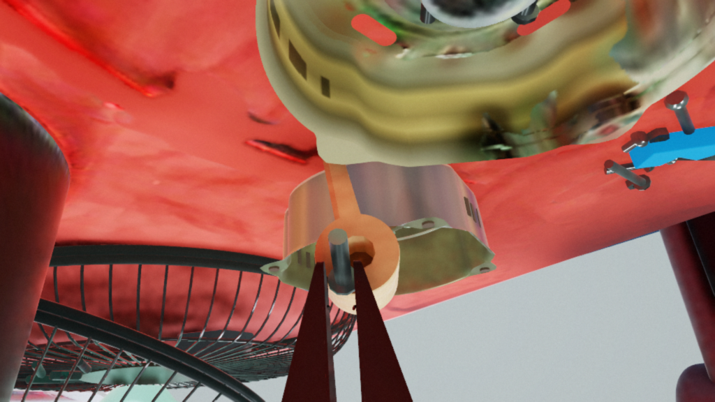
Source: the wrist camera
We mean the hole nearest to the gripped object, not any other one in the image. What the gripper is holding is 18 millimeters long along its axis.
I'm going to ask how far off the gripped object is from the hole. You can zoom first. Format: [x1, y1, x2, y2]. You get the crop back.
[260, 212, 450, 402]
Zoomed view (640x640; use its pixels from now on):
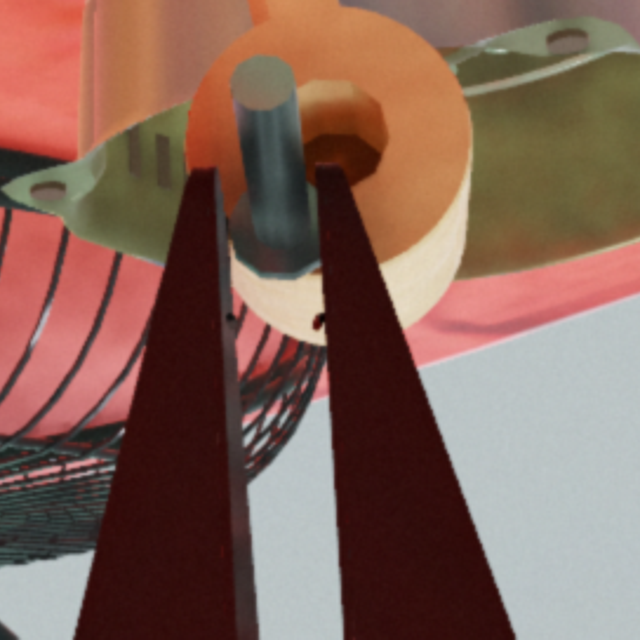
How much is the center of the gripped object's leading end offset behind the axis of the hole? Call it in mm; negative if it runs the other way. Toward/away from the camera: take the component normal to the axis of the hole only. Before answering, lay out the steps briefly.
Leading end at (284, 243), hole at (327, 135)
Gap along the axis ≈ 9.3 mm
Pushed straight in, it lands at (296, 284)
Its miss has a component of 138.9 px toward the viewer
Scale that way ≈ 14.63 px/mm
Offset = 138.9 / 14.63 = 9.5 mm
Answer: -9.5
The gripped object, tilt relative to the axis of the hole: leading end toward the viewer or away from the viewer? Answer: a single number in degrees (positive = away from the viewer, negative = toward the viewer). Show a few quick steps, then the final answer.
If it were straight, the gripped object would be seen about 17° from end-on
It's seen about 27° from end-on
Its rear end leans 27 - 17 = 10° away from the viewer, so its leading end points toward the viewer
Answer: -10
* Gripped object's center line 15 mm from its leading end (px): (265, 110)
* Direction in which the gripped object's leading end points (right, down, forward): [0.04, 0.60, 0.80]
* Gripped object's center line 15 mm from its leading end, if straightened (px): (261, 160)
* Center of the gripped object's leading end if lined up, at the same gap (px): (319, 83)
